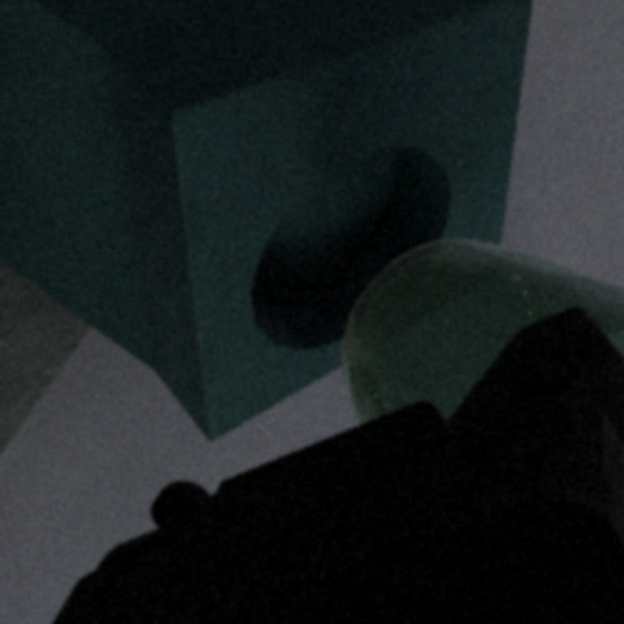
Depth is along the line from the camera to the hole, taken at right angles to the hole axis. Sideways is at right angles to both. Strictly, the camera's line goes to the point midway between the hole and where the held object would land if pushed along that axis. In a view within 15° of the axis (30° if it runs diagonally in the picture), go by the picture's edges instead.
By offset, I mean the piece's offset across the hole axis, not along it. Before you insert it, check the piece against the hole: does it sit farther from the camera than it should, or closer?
Farther
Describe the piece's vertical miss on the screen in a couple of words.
Too far down
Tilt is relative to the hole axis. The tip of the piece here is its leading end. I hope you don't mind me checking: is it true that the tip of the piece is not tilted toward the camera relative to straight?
Yes
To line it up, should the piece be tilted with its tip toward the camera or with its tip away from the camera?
Tilt it 26° with its tip toward the camera.
